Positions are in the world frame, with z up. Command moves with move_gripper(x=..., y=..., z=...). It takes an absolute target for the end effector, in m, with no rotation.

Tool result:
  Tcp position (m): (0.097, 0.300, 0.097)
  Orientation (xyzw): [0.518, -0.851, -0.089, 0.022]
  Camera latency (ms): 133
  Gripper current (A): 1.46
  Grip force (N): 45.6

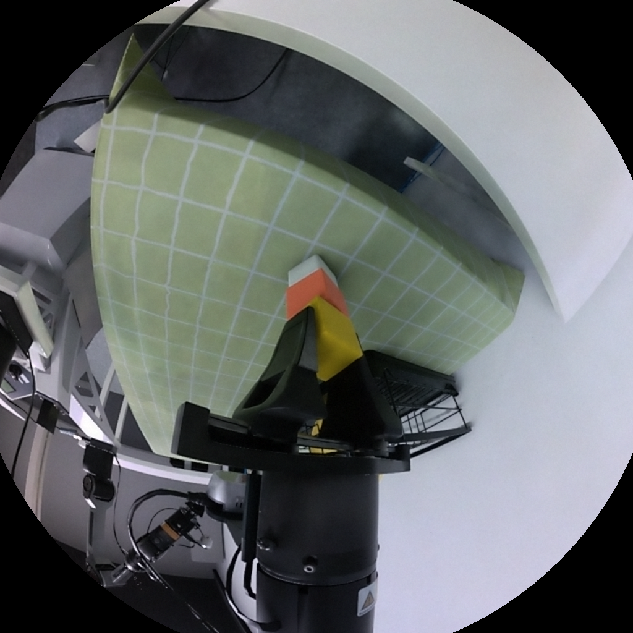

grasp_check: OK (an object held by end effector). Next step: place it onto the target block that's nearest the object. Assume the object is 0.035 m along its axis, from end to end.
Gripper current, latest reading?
1.46 A
